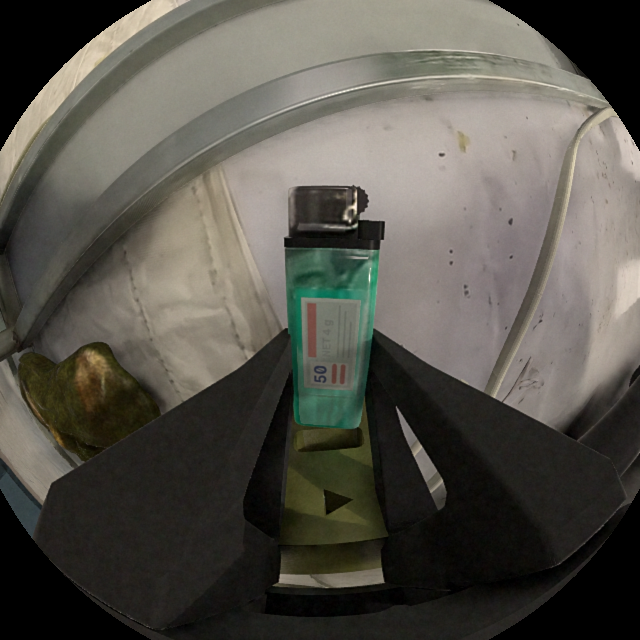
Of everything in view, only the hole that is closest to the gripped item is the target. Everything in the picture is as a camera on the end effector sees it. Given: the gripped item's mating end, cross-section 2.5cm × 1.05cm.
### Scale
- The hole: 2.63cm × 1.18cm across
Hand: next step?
Tilt the gripped item's tail end 4° left and 6° away from the camera, pivoting on its leading end. Turn it 8° counterclockwise, as seen from its tail end. Move the gripped item 6.6 mm toward the camera. Then guide it straight in.

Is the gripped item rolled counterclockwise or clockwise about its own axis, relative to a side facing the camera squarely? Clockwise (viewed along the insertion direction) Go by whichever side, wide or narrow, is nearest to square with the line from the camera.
Clockwise

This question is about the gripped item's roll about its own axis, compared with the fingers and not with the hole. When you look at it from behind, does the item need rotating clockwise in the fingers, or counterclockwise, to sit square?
counterclockwise

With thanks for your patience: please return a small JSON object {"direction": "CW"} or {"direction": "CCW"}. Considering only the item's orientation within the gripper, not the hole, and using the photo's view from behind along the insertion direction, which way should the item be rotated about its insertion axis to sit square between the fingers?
{"direction": "CCW"}
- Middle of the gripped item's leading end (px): [327, 418]
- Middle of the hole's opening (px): [328, 438]
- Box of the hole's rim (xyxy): [293, 426, 364, 452]
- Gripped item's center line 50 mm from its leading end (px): [331, 292]
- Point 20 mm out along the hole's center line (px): [325, 397]
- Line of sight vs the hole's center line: 44°
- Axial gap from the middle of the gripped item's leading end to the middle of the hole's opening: 4.8 mm
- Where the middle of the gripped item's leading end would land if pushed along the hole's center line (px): [328, 427]
